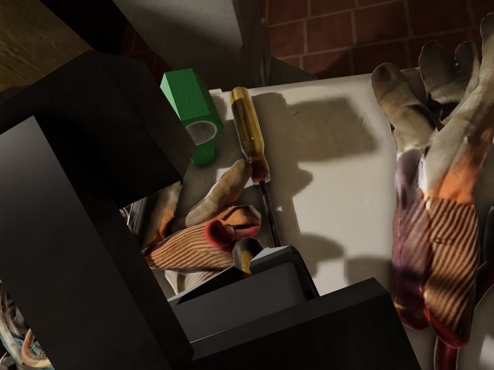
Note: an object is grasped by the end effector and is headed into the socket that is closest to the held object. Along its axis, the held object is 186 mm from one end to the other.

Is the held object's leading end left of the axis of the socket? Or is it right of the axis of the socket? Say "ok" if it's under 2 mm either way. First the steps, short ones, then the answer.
Leading end at (242, 238), socket at (199, 133)
Gap along the axis ≈ 99.1 mm
Pushed straight in, it lands at (204, 136)
Its miss has a component of 4.0 px right
Scale that way ≈ 1.1 px/mm
Offset = 4.0 / 1.1 = 3.6 mm
So: right
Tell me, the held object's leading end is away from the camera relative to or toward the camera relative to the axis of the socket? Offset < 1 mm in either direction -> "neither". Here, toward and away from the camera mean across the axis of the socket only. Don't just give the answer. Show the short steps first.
Leading end at (242, 238), socket at (199, 133)
Gap along the axis ≈ 99.1 mm
Pushed straight in, it lands at (204, 136)
Its miss has a component of 3.7 px away from the camera
Scale that way ≈ 0.66 px/mm
Offset = 3.7 / 0.66 = 5.6 mm
So: away
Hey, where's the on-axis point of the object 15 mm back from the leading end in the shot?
(250, 257)
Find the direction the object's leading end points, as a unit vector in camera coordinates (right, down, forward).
[-0.38, -0.87, 0.30]
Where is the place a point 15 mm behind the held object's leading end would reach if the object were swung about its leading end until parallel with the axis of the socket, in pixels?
(250, 257)
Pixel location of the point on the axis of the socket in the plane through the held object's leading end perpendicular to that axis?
(238, 239)
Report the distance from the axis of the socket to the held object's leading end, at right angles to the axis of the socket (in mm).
6.6 mm
